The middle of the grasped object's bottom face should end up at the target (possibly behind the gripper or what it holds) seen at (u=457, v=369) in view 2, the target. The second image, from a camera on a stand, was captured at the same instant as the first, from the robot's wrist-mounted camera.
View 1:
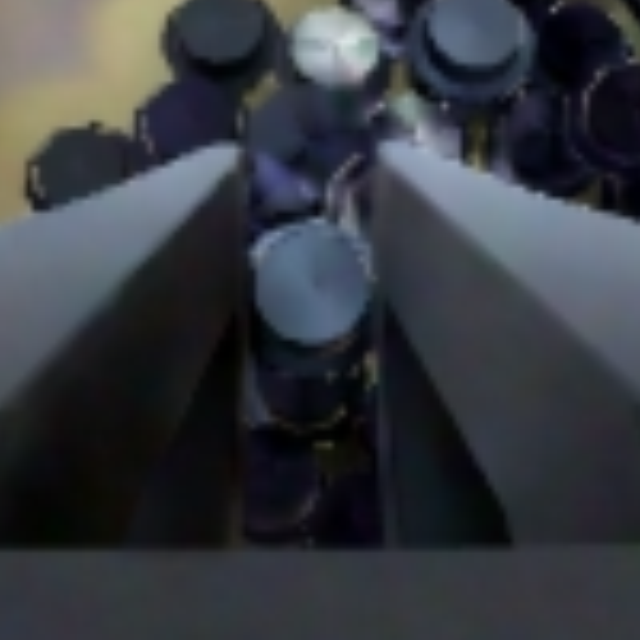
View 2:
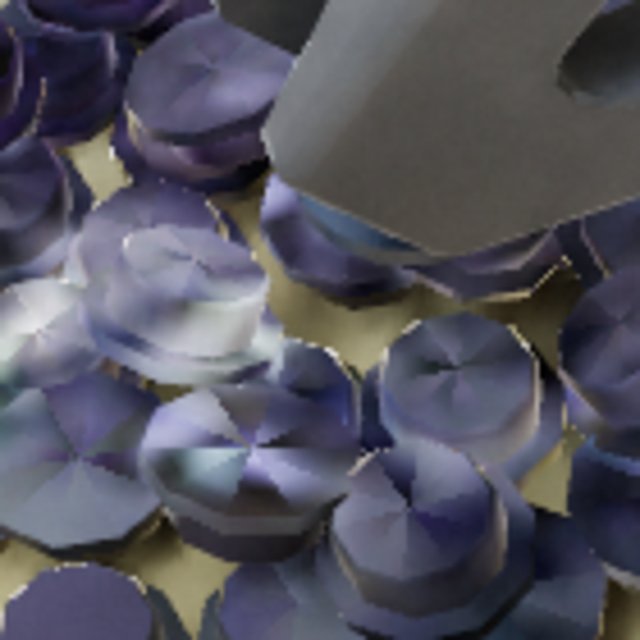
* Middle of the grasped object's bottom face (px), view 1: [310, 302]
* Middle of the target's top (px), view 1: [304, 373]
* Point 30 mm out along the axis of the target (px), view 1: [309, 277]
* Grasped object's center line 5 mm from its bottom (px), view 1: [311, 286]
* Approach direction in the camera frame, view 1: [0.02, 0.23, 0.97]
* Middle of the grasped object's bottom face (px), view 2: [409, 176]
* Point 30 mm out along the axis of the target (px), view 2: [422, 34]
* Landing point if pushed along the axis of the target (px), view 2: [431, 371]
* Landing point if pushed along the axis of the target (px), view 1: [307, 357]

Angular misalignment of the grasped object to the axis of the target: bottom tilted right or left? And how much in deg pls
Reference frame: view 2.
Left, 2°

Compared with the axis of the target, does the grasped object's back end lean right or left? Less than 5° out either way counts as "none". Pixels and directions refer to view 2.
none

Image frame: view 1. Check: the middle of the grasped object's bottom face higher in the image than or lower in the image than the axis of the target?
Higher
